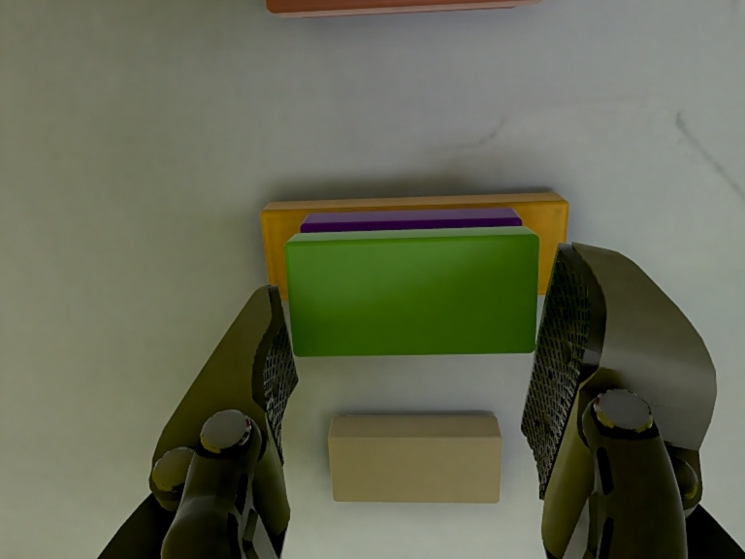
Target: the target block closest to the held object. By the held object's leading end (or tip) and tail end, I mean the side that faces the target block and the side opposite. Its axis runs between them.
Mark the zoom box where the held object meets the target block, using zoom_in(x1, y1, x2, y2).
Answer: zoom_in(290, 40, 680, 430)
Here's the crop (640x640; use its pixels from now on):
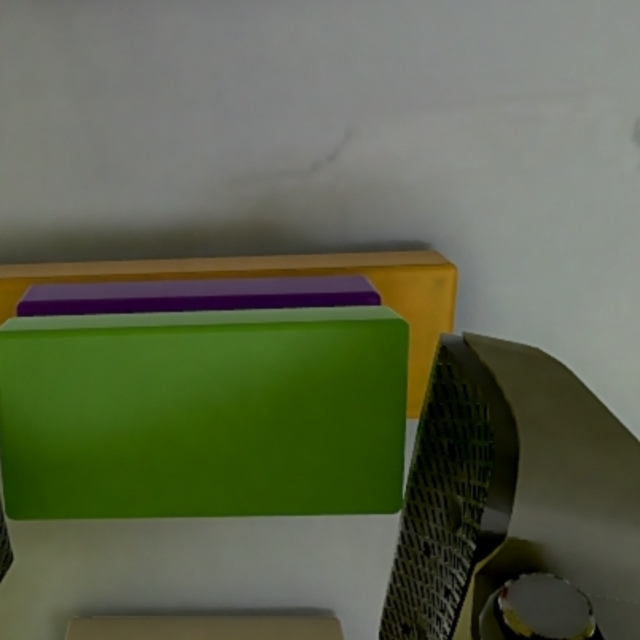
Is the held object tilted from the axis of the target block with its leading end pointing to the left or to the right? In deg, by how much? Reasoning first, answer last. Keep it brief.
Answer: Leading end at x=197, y=401
10 mm back along its center line: x=198, y=420
If it were straight, that would be at x=198, y=426
The difference has a component of 0.6 px to the right
At about 6.75 px/mm, that's 0.6 / 6.75 = 0.1 mm
Its tail end leans asin(0.1 / 10) = 1° that way, so its leading end points to the left
=> 1° left
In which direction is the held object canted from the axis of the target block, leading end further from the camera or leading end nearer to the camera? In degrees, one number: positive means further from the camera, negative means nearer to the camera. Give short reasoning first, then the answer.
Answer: If it were straight, the held object would be seen about 22° from end-on
It's seen about 16° from end-on
Its tail end leans 22 - 16 = 6° nearer to the camera, so its leading end points further from the camera
=> 6
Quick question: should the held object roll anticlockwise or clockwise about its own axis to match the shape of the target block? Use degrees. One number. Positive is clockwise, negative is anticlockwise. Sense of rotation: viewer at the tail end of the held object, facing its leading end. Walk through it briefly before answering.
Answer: Across its leading end, its midline runs from x=12, y=406 to x=388, y=396
Matched to the target block, that would run from x=12, y=405 to x=388, y=397
So it's rolled about 0°
=> 0
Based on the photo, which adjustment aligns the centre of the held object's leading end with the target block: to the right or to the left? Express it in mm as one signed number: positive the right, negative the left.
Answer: 0.0
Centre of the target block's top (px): x=197, y=382
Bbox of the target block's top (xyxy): [12, 291, 385, 465]
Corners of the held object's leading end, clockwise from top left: x=5, y=316, x=391, y=303, x=385, y=485, x=19, y=491
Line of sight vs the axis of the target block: 21°
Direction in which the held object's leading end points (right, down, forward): [0.06, -0.26, 0.96]
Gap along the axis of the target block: 8.2 mm
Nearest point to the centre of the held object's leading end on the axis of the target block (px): x=197, y=400
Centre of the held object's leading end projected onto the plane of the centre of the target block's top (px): x=197, y=383
